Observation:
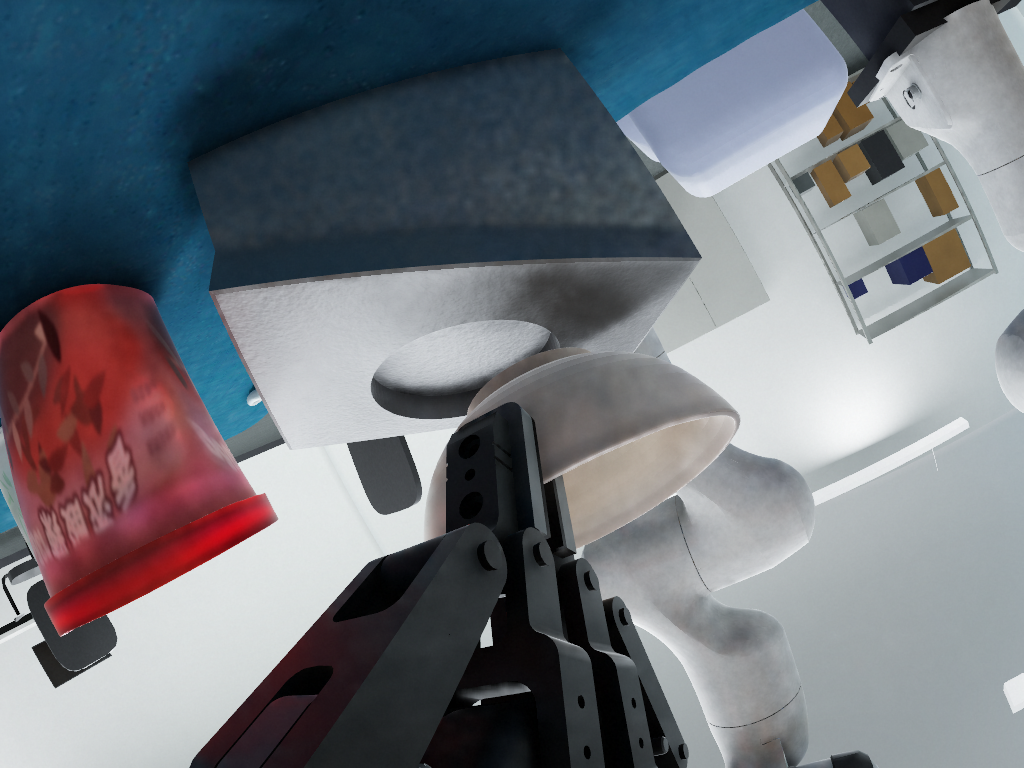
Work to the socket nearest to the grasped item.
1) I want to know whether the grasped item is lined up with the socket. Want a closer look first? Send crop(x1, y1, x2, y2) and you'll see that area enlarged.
crop(280, 110, 850, 680)
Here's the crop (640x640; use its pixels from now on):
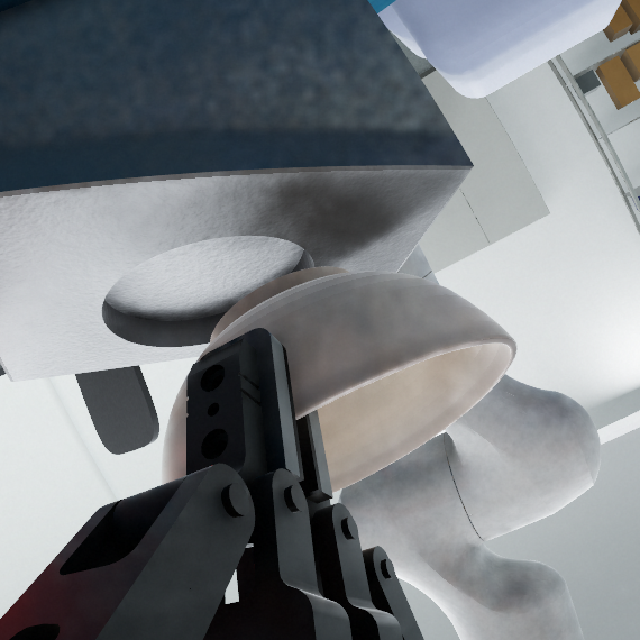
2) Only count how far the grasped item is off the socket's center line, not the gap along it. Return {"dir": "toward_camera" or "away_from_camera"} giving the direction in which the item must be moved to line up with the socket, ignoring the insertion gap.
{"dir": "away_from_camera"}
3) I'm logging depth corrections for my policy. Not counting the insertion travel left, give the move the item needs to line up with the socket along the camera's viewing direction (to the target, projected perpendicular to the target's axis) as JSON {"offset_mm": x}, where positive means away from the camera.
{"offset_mm": 4}
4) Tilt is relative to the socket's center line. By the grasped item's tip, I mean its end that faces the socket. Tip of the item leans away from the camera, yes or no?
Yes
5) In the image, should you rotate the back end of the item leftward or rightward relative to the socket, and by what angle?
Leftward, 9.0°
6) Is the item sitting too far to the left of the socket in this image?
No
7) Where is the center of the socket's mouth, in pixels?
[209, 299]
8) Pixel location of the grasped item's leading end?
[285, 319]
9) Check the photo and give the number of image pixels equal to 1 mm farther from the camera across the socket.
1.3
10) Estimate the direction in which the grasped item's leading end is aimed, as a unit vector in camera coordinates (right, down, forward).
[-0.38, -0.78, 0.50]
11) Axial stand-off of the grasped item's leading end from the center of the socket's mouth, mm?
17 mm
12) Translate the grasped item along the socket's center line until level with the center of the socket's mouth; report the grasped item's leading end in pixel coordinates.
[272, 277]
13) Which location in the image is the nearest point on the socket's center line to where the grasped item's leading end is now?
[219, 341]
